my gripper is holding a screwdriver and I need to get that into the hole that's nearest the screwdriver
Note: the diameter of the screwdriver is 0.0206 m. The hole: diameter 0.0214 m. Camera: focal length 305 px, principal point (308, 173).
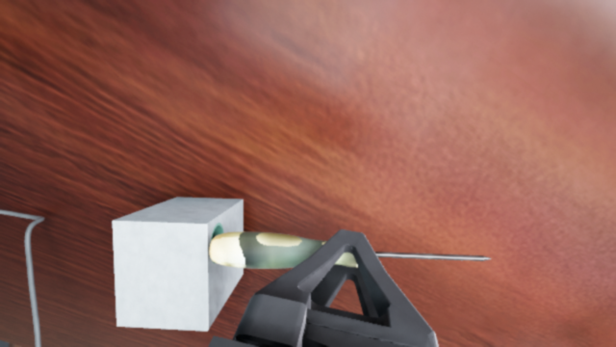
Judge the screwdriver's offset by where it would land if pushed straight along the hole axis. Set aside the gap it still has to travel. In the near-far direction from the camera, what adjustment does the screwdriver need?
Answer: Move it farther from the camera.
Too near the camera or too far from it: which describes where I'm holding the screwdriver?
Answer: Too near the camera.
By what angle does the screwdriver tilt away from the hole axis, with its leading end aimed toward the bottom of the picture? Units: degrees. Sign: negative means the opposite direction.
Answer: 0
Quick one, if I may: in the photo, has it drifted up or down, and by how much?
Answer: Down, 3 mm
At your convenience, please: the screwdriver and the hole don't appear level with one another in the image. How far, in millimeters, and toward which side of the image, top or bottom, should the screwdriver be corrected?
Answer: Toward the top, 3 mm
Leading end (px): (211, 248)
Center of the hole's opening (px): (217, 242)
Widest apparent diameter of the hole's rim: 35 px
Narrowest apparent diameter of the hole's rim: 11 px
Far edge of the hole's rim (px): (222, 243)
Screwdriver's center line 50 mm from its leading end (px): (297, 251)
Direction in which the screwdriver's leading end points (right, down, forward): [-1.00, -0.02, 0.04]
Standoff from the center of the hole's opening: 1 mm
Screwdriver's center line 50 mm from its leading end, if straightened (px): (297, 251)
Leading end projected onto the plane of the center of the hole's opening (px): (209, 248)
